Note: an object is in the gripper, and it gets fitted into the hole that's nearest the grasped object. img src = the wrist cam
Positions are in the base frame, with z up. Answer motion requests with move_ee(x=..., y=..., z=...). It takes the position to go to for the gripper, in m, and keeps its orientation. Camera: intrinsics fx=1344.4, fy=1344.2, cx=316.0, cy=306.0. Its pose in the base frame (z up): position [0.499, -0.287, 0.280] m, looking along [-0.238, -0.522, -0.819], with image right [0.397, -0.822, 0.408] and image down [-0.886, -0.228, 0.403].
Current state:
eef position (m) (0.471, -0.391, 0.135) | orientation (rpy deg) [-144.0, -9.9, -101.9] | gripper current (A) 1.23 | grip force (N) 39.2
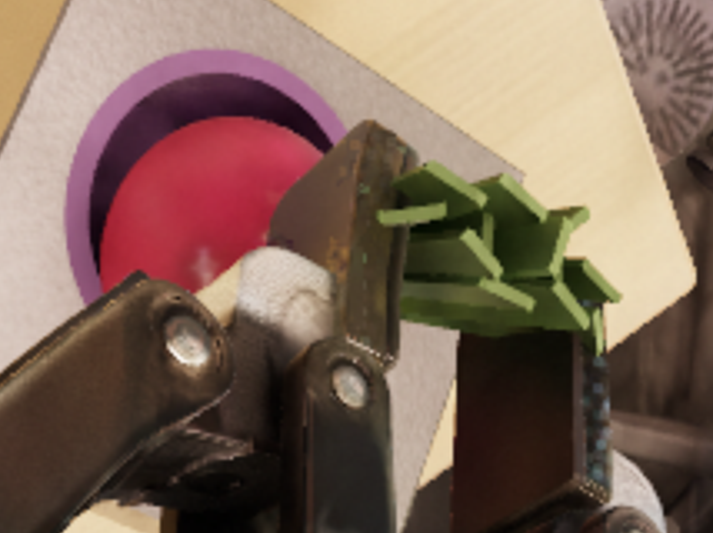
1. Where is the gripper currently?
(0.471, -0.391, 0.135)

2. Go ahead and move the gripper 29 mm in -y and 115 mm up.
move_ee(x=0.471, y=-0.420, z=0.250)

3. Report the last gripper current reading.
1.23 A
